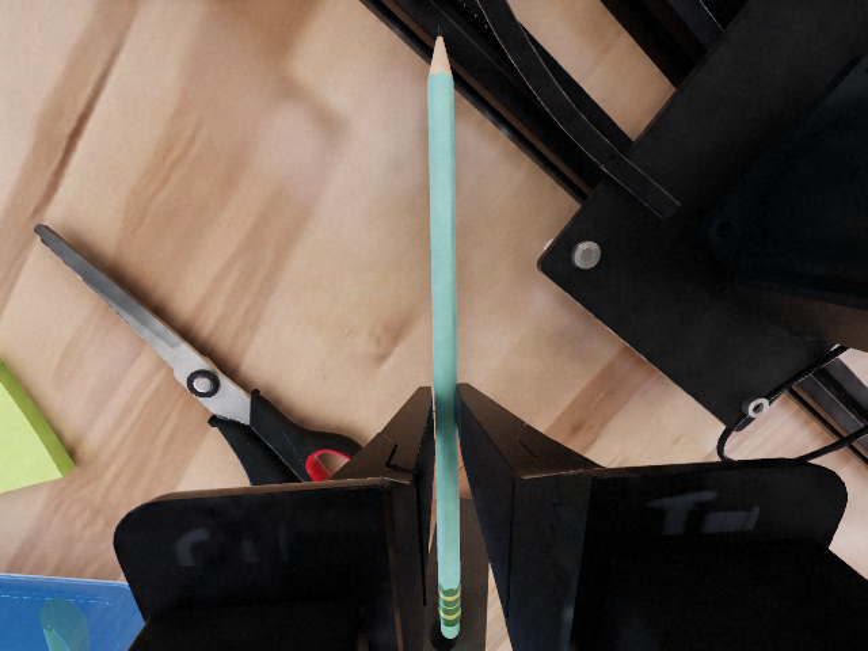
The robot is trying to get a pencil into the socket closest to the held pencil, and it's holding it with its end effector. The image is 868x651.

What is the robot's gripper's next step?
Tilt the pencil's rear end 11° towards the camera, pivoting on its leading end. Move the pencil 2 mm left. Then guide it straight in.
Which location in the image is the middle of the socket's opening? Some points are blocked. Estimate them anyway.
(443, 634)
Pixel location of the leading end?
(450, 630)
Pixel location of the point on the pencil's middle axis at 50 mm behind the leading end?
(447, 495)
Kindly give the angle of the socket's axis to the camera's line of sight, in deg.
30°
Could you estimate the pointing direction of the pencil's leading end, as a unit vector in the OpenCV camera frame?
[0.02, 0.99, 0.12]
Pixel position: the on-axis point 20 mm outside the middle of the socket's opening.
(443, 593)
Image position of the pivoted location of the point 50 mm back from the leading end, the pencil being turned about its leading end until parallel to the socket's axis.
(452, 517)
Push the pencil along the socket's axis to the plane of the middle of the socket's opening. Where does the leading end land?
(450, 636)
